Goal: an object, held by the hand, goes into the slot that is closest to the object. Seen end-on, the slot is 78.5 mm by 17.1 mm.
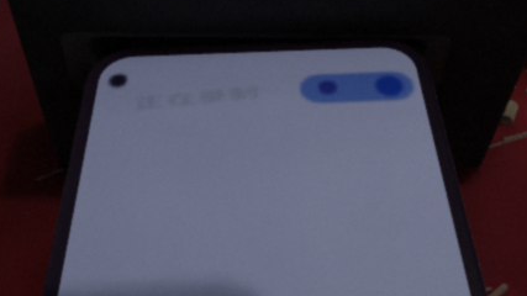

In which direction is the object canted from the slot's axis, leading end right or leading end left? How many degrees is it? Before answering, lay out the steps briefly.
Leading end at x=258, y=61
50 mm back along its center line: x=263, y=253
If it were straight, that would be at x=264, y=251
The difference has a component of 0.9 px left
At about 5.39 px/mm, that's 0.9 / 5.39 = 0.2 mm
Its tail end leans asin(0.2 / 50) = 0° that way
=> 0 deg
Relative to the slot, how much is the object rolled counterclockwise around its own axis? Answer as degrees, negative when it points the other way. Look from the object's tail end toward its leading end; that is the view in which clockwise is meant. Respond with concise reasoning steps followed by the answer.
Across its leading end, its midline runs from x=117, y=66 to x=398, y=56
Matched to the slot, that would run from x=116, y=60 to x=397, y=62
So it's rolled about 4° counterclockwise
=> +4
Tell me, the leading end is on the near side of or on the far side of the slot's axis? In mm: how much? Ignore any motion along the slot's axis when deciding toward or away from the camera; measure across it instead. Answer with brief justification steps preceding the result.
Leading end at x=258, y=61, slot at x=259, y=64
Gap along the axis ≈ 1.4 mm
Pushed straight in, it lands at x=258, y=57
Its miss has a component of 6.7 px to the near side
Scale that way ≈ 2.98 px/mm
Offset = 6.7 / 2.98 = 2.2 mm
=> 2.2 mm to the near side
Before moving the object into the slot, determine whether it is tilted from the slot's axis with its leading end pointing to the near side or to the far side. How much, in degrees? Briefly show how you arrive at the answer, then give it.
Leading end at x=258, y=61
50 mm back along its center line: x=263, y=253
If it were straight, that would be at x=264, y=251
The difference has a component of 1.3 px to the far side
At about 2.72 px/mm, that's 1.3 / 2.72 = 0.5 mm
Its tail end leans asin(0.5 / 50) = 1° that way, so its leading end points to the near side
=> 1 deg to the near side
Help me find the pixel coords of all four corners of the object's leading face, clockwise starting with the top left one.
x=112, y=46, x=401, y=35, x=395, y=75, x=122, y=85
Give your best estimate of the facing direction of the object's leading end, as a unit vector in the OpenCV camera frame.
[-0.05, -0.74, 0.68]
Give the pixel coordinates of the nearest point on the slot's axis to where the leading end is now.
x=259, y=68
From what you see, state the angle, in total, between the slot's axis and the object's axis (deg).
1
